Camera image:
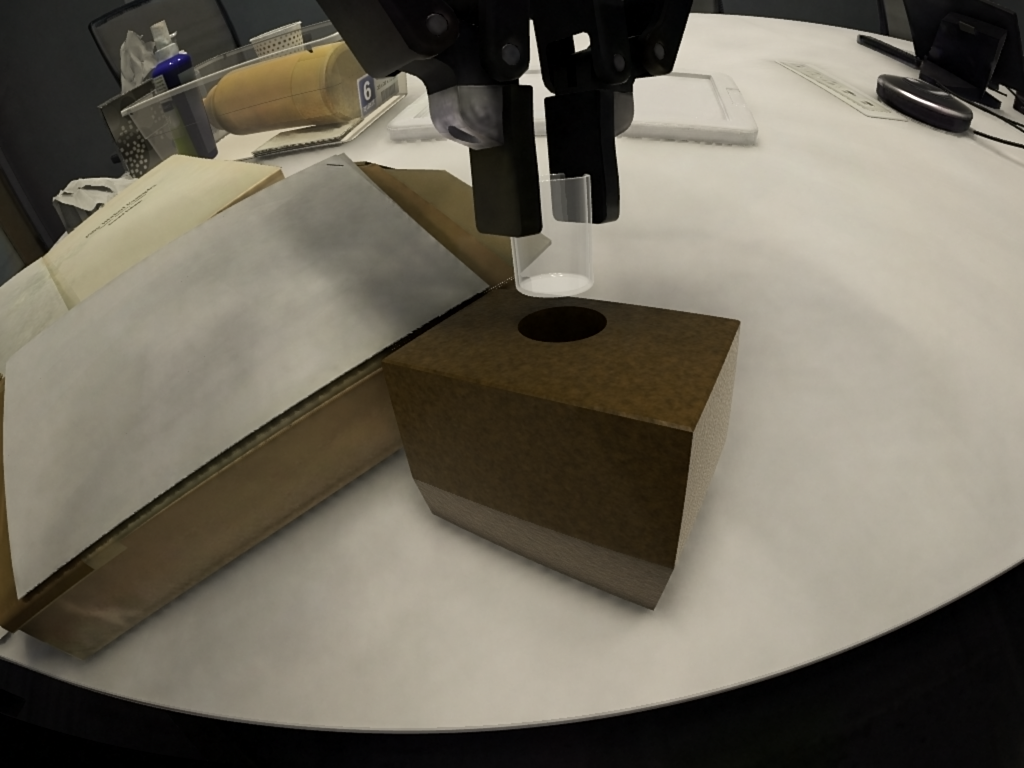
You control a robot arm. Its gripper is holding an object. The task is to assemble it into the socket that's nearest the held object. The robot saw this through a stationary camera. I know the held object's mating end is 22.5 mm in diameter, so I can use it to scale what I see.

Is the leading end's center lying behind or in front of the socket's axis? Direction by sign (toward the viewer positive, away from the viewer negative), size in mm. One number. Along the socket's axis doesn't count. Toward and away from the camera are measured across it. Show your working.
Leading end at (554, 286), socket at (562, 322)
Gap along the axis ≈ 10.2 mm
Pushed straight in, it lands at (557, 319)
Its miss has a component of 3.6 px away from the viewer
Scale that way ≈ 1.37 px/mm
Offset = 3.6 / 1.37 = 2.6 mm
Answer: -2.6
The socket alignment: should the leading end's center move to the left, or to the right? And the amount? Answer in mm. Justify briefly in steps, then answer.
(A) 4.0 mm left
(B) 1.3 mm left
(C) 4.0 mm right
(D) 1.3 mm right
Leading end at (554, 286), socket at (562, 322)
Gap along the axis ≈ 10.2 mm
Pushed straight in, it lands at (557, 319)
Its miss has a component of 4.4 px to the left
Scale that way ≈ 3.46 px/mm
Offset = 4.4 / 3.46 = 1.3 mm
Answer: D
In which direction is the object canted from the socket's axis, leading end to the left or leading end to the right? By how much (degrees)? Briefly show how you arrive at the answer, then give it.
Leading end at (554, 286)
30 mm back along its center line: (547, 181)
If it were straight, that would be at (545, 181)
The difference has a component of 2.1 px to the right
At about 3.76 px/mm, that's 2.1 / 3.76 = 0.6 mm
Its tail end leans asin(0.6 / 30) = 1° that way, so its leading end points to the left
Answer: 1° left
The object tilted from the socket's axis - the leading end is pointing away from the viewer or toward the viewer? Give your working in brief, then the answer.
If it were straight, the object would be seen about 71° from end-on
It's seen about 74° from end-on
Its tail end leans 74 - 71 = 3° away from the viewer, so its leading end points toward the viewer
Answer: toward
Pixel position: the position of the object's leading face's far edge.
(554, 276)
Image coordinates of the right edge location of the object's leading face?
(593, 284)
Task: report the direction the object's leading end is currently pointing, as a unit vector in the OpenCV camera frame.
[0.09, 0.89, 0.45]
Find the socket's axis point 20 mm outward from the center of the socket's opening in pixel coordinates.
(556, 255)
